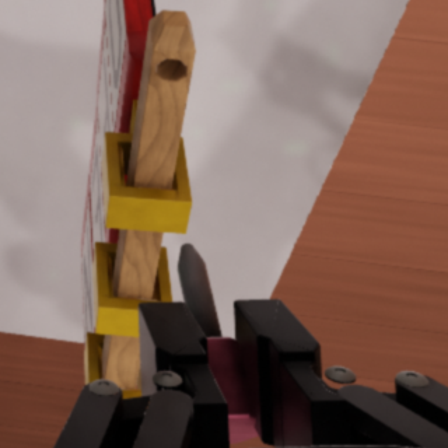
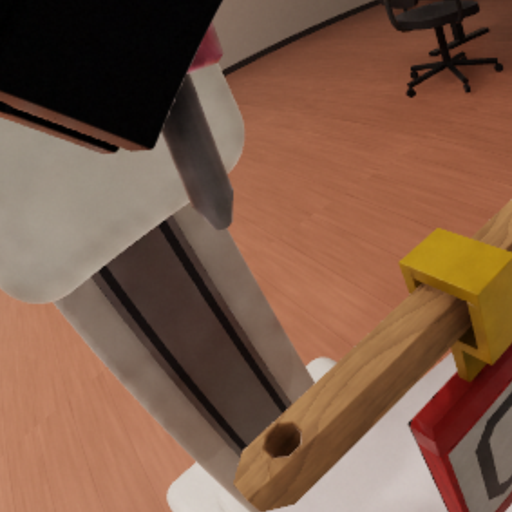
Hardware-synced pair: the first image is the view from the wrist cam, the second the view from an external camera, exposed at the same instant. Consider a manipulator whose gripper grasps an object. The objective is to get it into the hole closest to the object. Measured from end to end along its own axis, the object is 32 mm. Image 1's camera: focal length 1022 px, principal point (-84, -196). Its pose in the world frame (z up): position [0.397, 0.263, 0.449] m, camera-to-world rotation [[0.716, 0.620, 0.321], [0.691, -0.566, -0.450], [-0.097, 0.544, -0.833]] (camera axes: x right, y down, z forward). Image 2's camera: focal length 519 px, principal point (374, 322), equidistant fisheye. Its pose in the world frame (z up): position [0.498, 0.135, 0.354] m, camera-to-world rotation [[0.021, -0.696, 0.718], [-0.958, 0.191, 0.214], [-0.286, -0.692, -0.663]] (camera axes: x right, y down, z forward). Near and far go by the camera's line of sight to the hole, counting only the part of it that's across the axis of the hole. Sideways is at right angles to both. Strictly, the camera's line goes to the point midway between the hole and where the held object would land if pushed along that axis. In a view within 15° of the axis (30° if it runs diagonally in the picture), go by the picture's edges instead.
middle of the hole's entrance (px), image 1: (171, 70)
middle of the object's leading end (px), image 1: (186, 245)
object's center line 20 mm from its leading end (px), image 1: (211, 356)
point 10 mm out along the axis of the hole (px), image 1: (176, 107)
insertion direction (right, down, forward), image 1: [0.10, -0.54, 0.83]
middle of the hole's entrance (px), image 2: (282, 439)
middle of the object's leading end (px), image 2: (224, 227)
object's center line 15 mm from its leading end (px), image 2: (179, 113)
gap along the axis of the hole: 0.0353 m
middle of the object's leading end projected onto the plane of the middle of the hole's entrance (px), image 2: (324, 400)
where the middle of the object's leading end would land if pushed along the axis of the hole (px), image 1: (166, 100)

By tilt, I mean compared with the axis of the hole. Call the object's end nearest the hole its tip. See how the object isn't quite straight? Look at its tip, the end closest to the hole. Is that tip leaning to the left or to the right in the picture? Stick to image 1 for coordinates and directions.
Left

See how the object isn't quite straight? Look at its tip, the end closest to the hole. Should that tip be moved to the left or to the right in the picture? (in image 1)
Right

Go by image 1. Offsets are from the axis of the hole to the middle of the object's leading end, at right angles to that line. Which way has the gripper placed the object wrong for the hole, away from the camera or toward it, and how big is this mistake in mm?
Away from the camera, 9.3 mm.

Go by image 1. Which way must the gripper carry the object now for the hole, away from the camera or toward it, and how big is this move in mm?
Toward the camera, 9.3 mm.

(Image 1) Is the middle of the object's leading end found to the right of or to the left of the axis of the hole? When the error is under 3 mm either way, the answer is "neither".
neither

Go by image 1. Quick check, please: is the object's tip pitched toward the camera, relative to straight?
Yes

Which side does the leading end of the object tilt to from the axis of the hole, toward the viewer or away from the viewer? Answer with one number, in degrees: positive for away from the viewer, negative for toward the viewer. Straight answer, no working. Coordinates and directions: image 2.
-8

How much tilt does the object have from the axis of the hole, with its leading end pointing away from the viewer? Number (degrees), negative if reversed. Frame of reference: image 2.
-8
